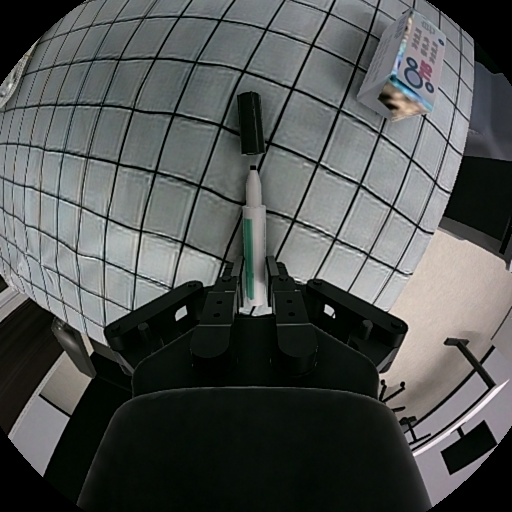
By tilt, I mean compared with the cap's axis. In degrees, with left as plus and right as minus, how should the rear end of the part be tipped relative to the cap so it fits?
-3°

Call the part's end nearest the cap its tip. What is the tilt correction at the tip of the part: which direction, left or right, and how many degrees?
Left, 3°

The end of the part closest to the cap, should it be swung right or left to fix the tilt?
It should be swung left.
